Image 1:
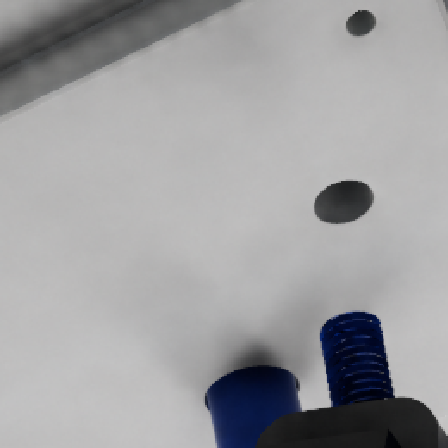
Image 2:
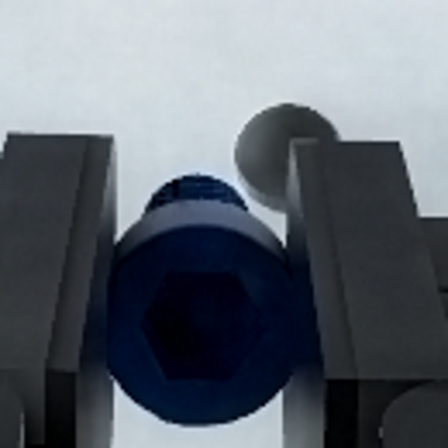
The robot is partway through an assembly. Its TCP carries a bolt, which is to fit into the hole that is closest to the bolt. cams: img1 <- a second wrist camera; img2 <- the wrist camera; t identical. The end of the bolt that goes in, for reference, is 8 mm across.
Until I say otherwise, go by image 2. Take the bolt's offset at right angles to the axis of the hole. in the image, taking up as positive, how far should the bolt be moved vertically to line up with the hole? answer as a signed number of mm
+2 mm

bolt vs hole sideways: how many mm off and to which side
8 mm, left

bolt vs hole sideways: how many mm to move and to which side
8 mm, right

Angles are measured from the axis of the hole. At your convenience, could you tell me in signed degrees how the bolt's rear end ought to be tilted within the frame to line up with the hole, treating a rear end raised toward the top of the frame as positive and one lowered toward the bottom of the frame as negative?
+4°

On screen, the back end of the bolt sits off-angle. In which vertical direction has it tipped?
Down
